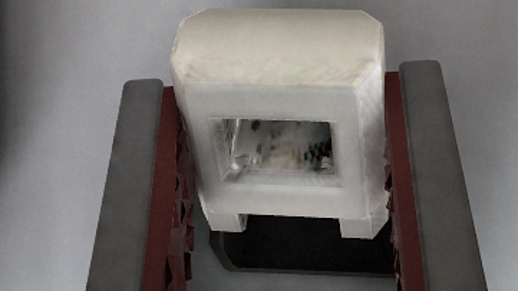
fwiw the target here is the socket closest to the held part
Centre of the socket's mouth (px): [315, 228]
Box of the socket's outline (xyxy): [218, 187, 413, 273]
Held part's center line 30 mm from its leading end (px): [276, 61]
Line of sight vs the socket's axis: 43 degrees
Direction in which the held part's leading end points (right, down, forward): [0.13, 0.77, 0.63]
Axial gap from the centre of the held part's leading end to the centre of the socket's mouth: 0.4 cm
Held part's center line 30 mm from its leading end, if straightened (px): [302, 48]
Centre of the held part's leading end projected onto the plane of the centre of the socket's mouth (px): [296, 229]
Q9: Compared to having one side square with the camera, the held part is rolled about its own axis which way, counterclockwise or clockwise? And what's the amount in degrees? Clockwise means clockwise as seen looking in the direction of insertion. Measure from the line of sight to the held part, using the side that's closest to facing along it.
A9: Clockwise, 13 degrees
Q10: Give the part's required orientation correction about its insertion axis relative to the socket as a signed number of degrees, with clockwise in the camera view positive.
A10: -6°
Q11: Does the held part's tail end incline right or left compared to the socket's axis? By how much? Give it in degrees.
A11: Left, 6 degrees
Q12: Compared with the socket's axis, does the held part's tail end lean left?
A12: Yes
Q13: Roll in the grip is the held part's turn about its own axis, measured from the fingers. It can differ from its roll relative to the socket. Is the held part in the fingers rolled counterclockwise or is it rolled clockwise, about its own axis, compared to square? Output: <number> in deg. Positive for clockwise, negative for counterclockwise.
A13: 7
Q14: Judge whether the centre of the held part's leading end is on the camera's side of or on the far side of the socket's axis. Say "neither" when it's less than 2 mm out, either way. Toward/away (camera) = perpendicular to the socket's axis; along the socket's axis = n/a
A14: neither
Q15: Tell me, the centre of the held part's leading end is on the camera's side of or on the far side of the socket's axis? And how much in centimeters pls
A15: 0.0 cm
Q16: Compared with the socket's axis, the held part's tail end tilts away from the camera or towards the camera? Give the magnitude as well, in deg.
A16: Towards, 5 degrees
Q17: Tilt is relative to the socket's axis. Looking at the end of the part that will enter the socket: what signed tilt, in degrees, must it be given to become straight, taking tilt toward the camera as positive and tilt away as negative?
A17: 5°
